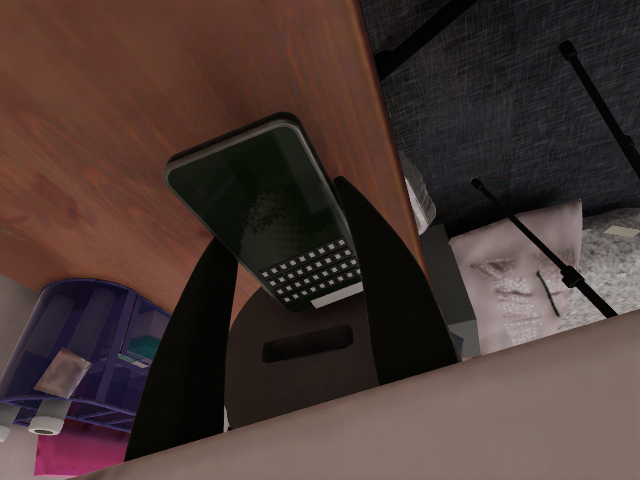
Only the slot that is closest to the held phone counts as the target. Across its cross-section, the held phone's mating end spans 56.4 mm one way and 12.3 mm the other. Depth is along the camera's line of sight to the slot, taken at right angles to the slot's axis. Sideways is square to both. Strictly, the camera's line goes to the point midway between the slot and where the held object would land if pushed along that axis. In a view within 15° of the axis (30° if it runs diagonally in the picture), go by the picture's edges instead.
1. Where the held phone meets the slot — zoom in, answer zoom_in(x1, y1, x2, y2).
zoom_in(190, 90, 530, 430)
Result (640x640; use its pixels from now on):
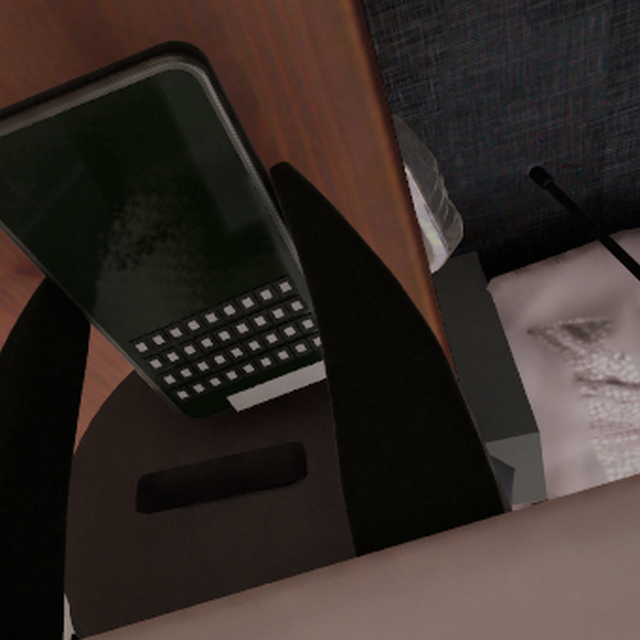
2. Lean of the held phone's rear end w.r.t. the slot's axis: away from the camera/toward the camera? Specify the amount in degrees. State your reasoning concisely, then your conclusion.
Leading end at (272, 385)
50 mm back along its center line: (185, 270)
If it were straight, that would be at (200, 291)
The difference has a component of 28.7 px away from the camera
At about 2.88 px/mm, that's 28.7 / 2.88 = 10.0 mm
Its rear end leans asin(10.0 / 50) = 12° that way, so its leading end points toward the camera
=> away, 12°
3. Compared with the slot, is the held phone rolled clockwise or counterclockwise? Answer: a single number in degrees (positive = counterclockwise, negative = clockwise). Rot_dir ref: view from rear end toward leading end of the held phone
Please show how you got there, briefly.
Across its leading end, its midline runs from (202, 412) to (347, 355)
Matched to the slot, that would run from (203, 406) to (348, 361)
So it's rolled about 6° counterclockwise
=> +6
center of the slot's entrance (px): (218, 478)
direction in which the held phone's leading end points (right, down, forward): [0.46, 0.67, 0.58]
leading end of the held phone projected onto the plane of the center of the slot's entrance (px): (293, 411)
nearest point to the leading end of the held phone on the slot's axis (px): (192, 456)
